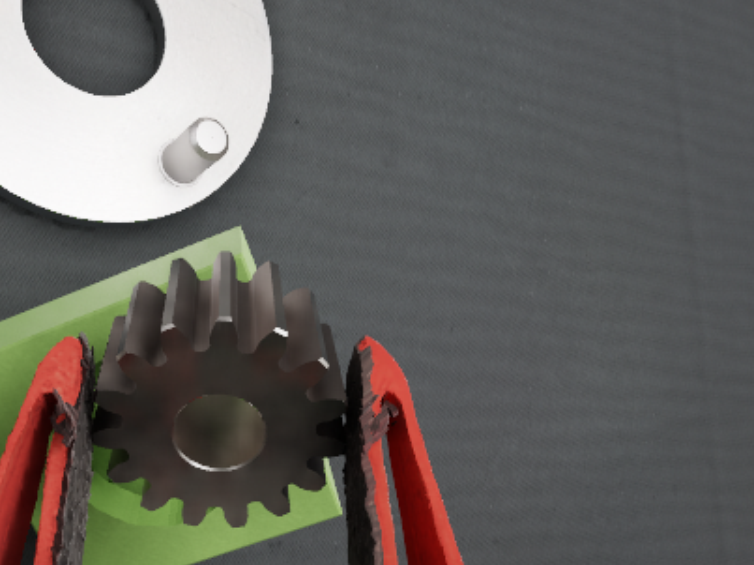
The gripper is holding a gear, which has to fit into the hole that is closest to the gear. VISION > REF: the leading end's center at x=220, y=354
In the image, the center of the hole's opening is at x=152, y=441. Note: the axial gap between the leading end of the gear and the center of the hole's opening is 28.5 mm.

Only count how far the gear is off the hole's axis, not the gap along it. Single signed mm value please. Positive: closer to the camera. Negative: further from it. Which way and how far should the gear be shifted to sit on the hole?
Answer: -33

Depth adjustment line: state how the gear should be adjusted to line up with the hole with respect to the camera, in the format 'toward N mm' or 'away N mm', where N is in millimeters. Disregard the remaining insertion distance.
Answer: away 33 mm

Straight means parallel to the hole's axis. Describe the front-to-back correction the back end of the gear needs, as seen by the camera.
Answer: Leaning toward the camera

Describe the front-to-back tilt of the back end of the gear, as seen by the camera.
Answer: Leaning away from the camera

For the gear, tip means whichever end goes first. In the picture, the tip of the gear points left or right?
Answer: left
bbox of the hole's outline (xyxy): [55, 347, 249, 526]
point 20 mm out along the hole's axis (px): x=144, y=479
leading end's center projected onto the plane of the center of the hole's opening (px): x=222, y=315
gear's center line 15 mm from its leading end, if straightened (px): x=219, y=381
